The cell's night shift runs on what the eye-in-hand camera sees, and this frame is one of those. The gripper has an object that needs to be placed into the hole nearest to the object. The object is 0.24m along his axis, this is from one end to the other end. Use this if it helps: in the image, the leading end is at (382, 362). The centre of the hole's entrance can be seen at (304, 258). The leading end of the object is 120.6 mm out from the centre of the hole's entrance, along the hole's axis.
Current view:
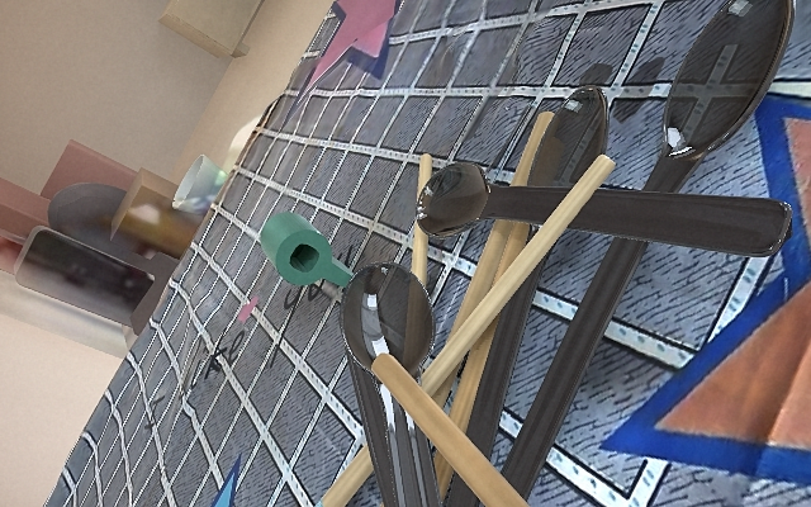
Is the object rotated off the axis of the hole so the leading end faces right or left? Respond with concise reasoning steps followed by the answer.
Leading end at (382, 362)
50 mm back along its center line: (459, 451)
If it were straight, that would be at (449, 444)
The difference has a component of 10.8 px right
At about 3.62 px/mm, that's 10.8 / 3.62 = 3.0 mm
Its back end leans asin(3.0 / 50) = 3° that way, so its leading end points left
Final answer: left

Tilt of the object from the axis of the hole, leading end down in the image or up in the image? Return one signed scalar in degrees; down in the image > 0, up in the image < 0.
-4

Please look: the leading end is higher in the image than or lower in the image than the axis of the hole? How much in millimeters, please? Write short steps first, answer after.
Leading end at (382, 362), hole at (304, 258)
Gap along the axis ≈ 120.6 mm
Pushed straight in, it lands at (292, 255)
Its miss has a component of 3.9 px up in the image
Scale that way ≈ 2.04 px/mm
Offset = 3.9 / 2.04 = 1.9 mm
Final answer: higher, 1.9 mm
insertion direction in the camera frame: [-0.37, -0.28, 0.88]
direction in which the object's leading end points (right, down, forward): [-0.43, -0.33, 0.84]
